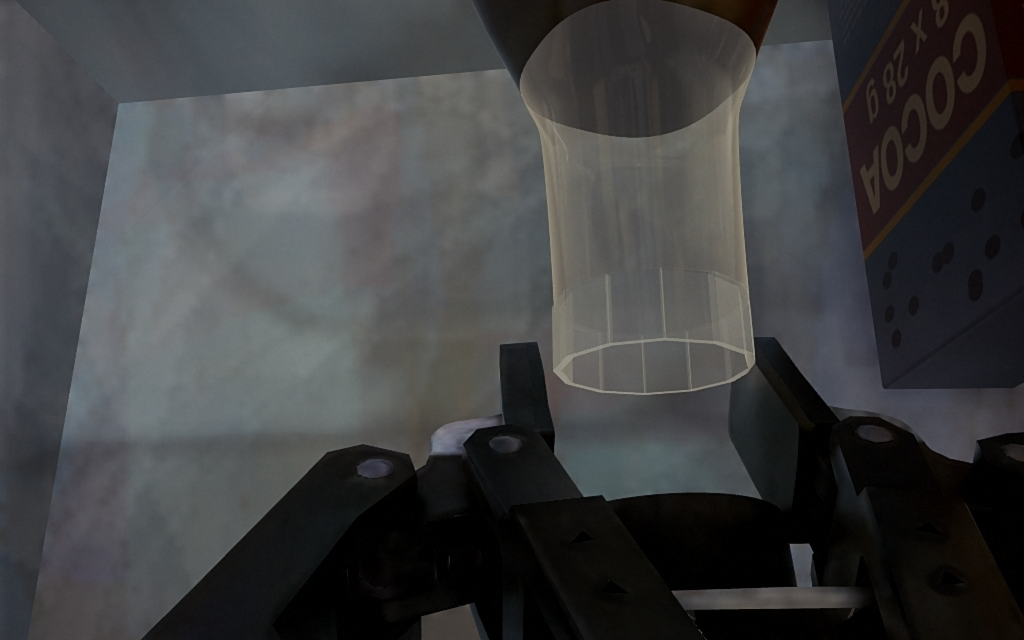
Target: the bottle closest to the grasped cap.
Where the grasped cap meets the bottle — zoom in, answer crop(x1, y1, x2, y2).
crop(550, 240, 910, 600)
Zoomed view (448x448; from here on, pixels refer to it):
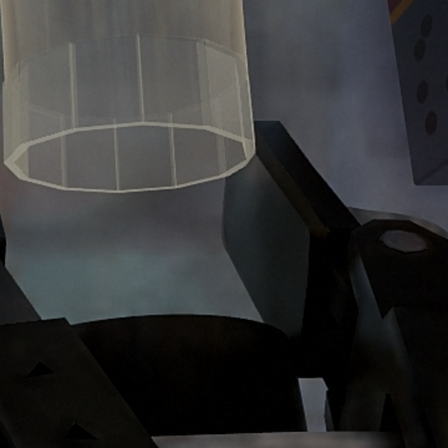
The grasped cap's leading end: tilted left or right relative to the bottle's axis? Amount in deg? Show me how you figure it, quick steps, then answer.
Leading end at [136, 357]
10 mm back along its center line: [144, 432]
If it were straight, that would be at [140, 434]
The difference has a component of 4.3 px right
At about 7.67 px/mm, that's 4.3 / 7.67 = 0.6 mm
Its tail end leans asin(0.6 / 10) = 3° that way, so its leading end points left
Final answer: 3° left
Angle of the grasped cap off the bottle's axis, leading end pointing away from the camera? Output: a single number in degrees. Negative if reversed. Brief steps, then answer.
If it were straight, the grasped cap would be seen about 84° from end-on
It's seen about 76° from end-on
Its tail end leans 84 - 76 = 8° closer to the camera, so its leading end points farther from the camera
Final answer: 8
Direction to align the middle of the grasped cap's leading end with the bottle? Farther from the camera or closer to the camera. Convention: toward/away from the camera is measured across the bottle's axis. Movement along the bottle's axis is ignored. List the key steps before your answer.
Leading end at [136, 357], bottle at [129, 161]
Gap along the axis ≈ 26.9 mm
Pushed straight on, it lands at [125, 165]
Its miss has a component of 4.3 px farther from the camera
Scale that way ≈ 1.89 px/mm
Offset = 4.3 / 1.89 = 2.3 mm
Final answer: closer
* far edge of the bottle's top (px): [130, 192]
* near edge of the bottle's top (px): [127, 123]
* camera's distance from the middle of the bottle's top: 15.9 cm
